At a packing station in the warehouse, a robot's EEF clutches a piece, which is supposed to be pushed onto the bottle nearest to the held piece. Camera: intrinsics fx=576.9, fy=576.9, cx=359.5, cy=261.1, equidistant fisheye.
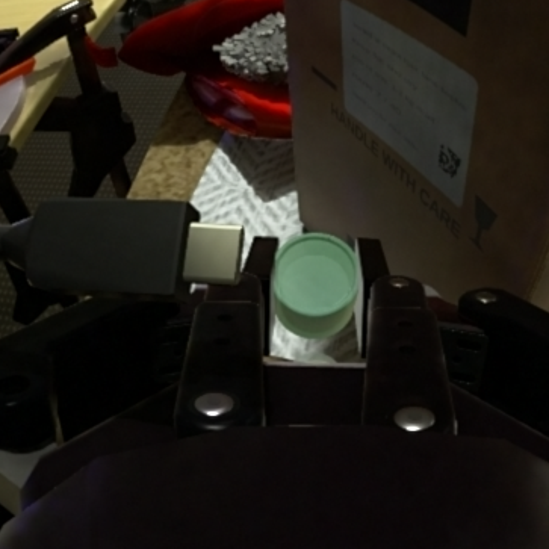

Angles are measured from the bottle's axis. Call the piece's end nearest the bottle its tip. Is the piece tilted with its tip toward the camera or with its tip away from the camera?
It's tilted 12° with its tip away from the camera.

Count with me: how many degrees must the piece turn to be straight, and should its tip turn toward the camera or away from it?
12 degrees, toward the camera.

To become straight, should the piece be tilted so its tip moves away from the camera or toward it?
It should be tilted so its tip moves toward the camera.

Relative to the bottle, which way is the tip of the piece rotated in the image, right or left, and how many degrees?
Left, 2 degrees

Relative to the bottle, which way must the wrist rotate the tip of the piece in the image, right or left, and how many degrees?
Right, 2 degrees

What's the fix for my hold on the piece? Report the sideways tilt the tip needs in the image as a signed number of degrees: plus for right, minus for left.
2°

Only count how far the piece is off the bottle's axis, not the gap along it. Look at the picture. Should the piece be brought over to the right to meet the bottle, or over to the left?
left

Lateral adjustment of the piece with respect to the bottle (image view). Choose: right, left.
Left

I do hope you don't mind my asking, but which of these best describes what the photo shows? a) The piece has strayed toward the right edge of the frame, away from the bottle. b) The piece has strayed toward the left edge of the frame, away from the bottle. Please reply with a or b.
a

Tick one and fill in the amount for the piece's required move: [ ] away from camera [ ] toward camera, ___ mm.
Toward camera, 8.3 mm

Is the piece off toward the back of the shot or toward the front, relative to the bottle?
Toward the back
